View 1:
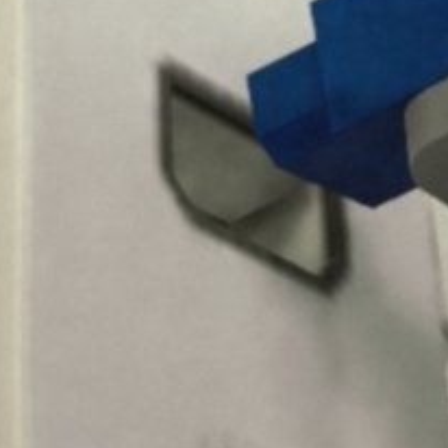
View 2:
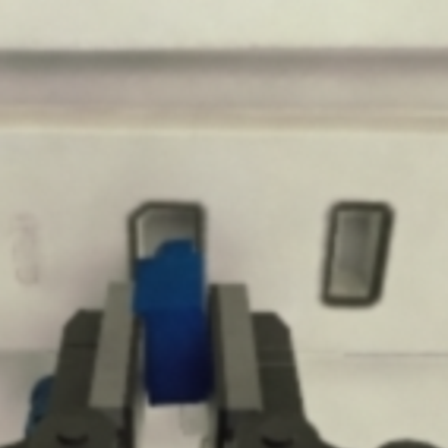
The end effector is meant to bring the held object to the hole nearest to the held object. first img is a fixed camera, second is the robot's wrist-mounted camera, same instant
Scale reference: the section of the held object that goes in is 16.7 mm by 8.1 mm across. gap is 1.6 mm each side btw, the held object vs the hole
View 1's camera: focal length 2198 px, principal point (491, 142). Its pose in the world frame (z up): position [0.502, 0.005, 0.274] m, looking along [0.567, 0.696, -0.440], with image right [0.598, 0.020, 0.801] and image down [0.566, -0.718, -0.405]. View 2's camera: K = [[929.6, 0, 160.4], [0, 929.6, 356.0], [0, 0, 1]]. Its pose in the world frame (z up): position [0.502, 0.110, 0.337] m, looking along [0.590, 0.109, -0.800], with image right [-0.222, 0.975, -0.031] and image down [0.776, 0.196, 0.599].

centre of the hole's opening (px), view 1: (257, 185)
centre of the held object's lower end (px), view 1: (317, 147)
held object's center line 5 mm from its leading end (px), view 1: (365, 123)
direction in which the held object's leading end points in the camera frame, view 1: [-0.81, 0.40, 0.44]
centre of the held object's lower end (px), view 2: (178, 277)
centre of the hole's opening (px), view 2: (166, 254)
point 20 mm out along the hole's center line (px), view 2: (163, 311)
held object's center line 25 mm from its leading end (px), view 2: (174, 355)
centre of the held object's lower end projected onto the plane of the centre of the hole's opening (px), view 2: (178, 264)
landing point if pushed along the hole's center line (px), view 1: (273, 171)

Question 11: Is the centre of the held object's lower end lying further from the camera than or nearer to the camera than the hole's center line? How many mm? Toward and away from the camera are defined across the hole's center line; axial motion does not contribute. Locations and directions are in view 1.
further, 3.2 mm

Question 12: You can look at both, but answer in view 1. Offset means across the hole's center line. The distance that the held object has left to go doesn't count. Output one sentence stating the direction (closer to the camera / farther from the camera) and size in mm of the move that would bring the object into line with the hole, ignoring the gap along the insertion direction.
Move it 3.2 mm closer to the camera.

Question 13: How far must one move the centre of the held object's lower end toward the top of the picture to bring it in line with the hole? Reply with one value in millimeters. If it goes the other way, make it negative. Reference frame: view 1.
-0.5

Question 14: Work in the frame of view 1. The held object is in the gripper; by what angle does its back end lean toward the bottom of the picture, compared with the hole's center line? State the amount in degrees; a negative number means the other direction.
1

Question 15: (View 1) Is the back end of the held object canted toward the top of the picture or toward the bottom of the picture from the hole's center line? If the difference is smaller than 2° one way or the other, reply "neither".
neither

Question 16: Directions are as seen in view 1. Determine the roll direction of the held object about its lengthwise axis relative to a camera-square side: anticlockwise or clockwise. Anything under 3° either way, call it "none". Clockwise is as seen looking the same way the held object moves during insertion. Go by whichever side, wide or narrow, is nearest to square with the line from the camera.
clockwise

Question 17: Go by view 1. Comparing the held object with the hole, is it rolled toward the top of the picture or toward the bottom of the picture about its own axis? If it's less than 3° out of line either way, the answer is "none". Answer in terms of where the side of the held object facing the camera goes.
down

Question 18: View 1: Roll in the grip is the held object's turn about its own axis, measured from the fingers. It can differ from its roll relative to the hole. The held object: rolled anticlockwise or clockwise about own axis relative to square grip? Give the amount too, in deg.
anticlockwise, 7°

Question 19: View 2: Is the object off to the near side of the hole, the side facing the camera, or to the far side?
far

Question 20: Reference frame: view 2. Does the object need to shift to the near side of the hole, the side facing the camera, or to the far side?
near

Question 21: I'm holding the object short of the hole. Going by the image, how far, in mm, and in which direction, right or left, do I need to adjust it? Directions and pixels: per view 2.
2.5 mm, left
